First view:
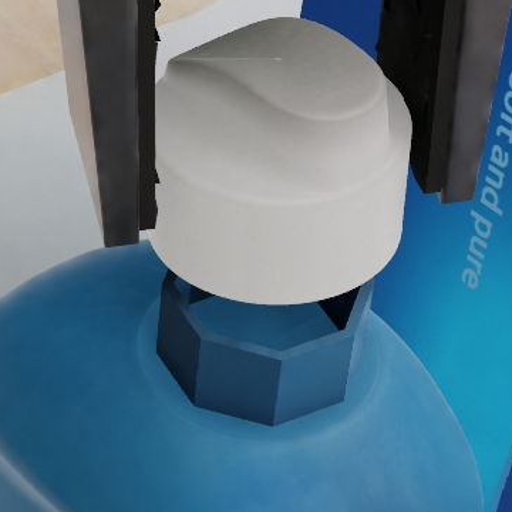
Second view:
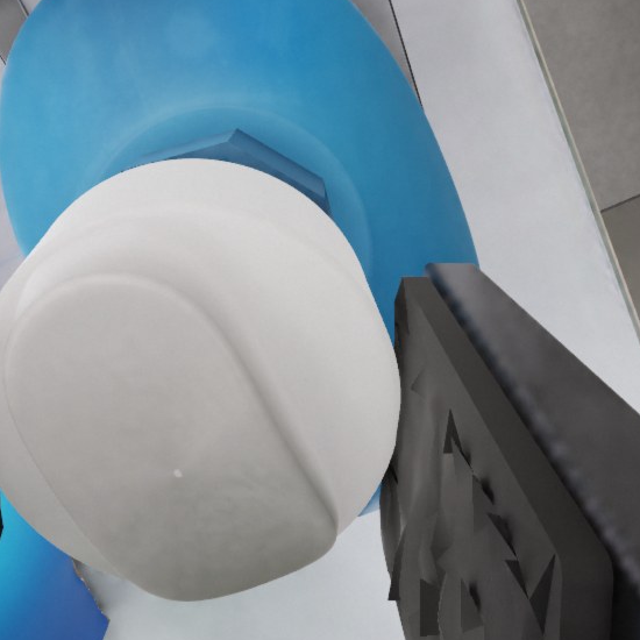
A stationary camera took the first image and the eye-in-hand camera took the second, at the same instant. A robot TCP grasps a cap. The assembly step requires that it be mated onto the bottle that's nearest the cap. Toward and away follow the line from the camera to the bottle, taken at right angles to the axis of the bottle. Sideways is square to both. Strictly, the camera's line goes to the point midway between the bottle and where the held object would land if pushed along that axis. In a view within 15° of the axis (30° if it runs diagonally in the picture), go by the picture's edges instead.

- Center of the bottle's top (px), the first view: [269, 281]
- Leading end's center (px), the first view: [274, 220]
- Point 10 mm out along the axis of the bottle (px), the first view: [276, 223]
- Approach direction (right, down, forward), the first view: [-0.14, 0.68, 0.72]
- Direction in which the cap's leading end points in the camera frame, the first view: [-0.06, 0.74, 0.67]
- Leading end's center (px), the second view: [196, 335]
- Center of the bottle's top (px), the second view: [211, 283]
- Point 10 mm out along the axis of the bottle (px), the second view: [200, 312]
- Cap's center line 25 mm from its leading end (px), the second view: [176, 477]
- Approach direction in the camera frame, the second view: [0.07, -0.33, 0.94]
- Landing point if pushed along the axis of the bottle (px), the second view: [205, 311]
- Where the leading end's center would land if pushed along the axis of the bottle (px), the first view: [268, 265]
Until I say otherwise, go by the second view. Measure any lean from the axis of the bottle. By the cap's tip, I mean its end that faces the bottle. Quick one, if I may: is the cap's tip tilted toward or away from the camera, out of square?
Toward
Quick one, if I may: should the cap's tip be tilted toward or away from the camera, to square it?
Away
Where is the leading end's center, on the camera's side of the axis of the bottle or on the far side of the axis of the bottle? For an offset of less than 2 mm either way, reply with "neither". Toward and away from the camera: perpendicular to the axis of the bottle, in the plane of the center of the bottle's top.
Far side
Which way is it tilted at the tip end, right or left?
left
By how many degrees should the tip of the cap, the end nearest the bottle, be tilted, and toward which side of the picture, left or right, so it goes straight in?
5° to the right
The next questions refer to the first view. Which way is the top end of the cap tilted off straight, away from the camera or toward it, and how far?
Away from the camera, 4 degrees
